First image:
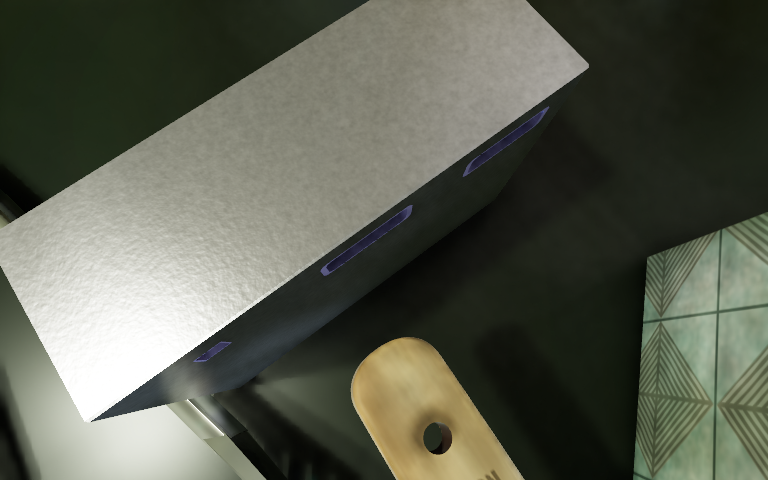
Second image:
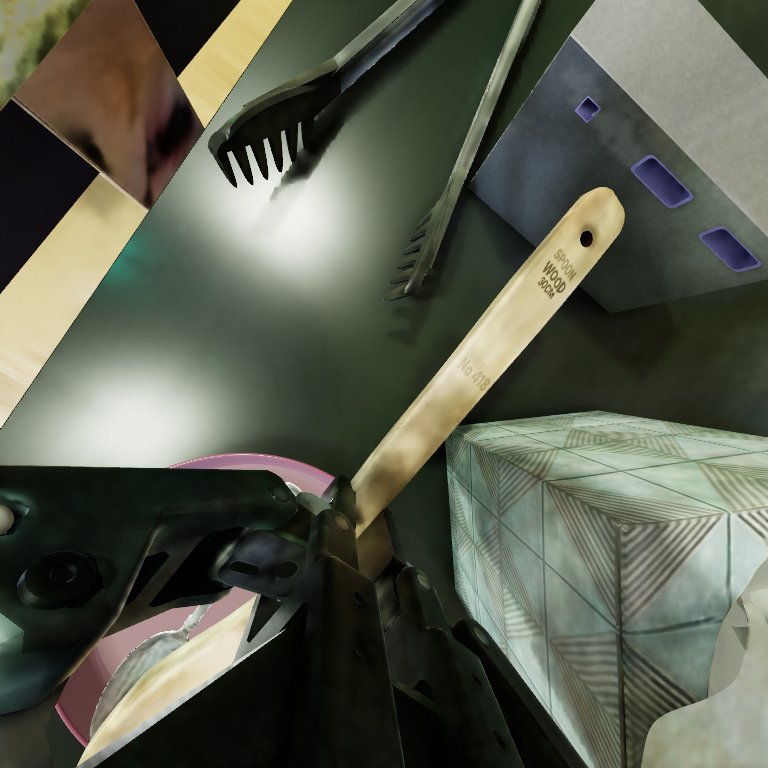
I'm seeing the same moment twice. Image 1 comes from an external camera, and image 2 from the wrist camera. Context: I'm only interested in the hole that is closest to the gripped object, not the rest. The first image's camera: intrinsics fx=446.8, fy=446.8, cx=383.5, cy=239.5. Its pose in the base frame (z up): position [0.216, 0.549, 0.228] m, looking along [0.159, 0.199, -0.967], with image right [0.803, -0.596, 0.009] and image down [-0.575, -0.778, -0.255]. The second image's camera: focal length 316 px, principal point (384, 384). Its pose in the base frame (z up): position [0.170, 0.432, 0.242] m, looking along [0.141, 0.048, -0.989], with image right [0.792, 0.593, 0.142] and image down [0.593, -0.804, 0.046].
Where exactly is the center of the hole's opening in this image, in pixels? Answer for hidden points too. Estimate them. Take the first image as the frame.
(367, 240)
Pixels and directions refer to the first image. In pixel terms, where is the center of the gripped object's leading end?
(377, 348)
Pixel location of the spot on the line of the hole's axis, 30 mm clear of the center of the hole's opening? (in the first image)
(447, 345)
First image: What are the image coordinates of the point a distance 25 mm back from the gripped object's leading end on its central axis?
(441, 450)
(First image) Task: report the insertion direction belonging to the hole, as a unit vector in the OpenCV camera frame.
[-0.60, -0.78, 0.20]
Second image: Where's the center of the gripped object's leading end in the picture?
(611, 201)
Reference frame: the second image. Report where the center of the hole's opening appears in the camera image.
(661, 182)
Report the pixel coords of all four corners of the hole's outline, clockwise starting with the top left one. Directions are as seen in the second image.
(632, 170), (652, 156), (692, 195), (669, 207)
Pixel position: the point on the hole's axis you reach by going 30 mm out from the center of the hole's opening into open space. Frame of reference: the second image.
(620, 239)
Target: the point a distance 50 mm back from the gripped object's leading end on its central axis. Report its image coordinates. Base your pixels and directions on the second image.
(534, 295)
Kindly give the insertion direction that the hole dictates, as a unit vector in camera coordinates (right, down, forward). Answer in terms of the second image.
[0.59, -0.80, 0.05]
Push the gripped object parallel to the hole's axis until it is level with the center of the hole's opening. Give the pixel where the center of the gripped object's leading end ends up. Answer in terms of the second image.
(640, 160)
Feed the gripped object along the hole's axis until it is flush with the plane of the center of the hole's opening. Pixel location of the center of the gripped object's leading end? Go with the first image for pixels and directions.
(322, 272)
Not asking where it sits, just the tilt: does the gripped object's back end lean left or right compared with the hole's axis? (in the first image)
Left
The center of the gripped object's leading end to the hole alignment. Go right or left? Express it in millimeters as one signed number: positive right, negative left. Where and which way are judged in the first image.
12.9
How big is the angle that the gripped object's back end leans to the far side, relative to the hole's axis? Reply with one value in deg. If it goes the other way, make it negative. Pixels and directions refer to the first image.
0.7
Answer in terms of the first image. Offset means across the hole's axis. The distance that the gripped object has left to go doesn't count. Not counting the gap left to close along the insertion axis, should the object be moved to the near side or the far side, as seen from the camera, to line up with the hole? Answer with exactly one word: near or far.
far
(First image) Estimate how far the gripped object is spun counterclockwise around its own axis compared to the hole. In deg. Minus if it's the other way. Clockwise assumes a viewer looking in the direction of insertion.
-11.3
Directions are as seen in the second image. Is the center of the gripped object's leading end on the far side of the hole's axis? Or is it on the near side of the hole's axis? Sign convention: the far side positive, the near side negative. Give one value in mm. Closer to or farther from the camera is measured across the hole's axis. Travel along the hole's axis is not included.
-5.7
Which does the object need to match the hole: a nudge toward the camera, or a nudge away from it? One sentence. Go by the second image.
It needs a nudge away from the camera.
